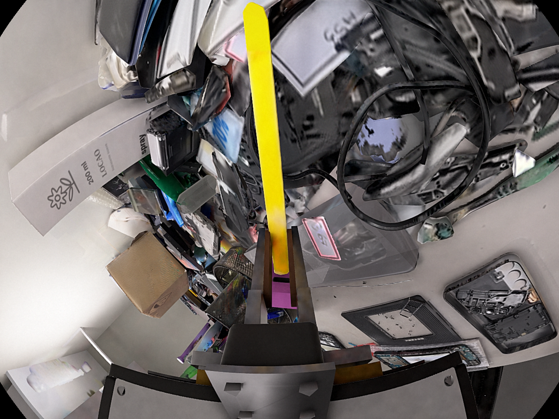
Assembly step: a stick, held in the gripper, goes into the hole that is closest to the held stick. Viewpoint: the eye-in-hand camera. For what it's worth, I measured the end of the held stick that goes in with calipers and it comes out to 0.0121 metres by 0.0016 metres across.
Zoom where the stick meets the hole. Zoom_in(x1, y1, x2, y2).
zoom_in(230, 210, 330, 310)
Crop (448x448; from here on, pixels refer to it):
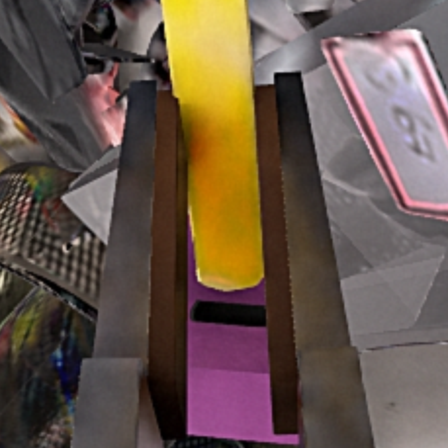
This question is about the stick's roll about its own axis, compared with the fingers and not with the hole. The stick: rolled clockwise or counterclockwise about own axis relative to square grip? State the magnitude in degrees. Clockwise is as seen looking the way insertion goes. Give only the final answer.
Clockwise, 2 degrees
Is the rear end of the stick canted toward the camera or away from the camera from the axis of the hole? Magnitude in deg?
Away, 1 degree
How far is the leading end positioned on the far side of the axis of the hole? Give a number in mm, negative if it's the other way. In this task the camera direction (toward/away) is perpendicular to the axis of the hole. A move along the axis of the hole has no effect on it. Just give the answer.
-2
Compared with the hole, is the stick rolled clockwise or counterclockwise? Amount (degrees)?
Counterclockwise, 8 degrees
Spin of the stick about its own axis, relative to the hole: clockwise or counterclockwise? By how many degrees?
Counterclockwise, 8 degrees
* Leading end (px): [233, 289]
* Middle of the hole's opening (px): [234, 314]
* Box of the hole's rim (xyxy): [193, 301, 275, 326]
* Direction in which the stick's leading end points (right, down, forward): [0.07, 0.76, 0.64]
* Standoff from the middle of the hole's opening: 12 mm
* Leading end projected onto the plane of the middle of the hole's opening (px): [238, 324]
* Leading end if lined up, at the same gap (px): [229, 278]
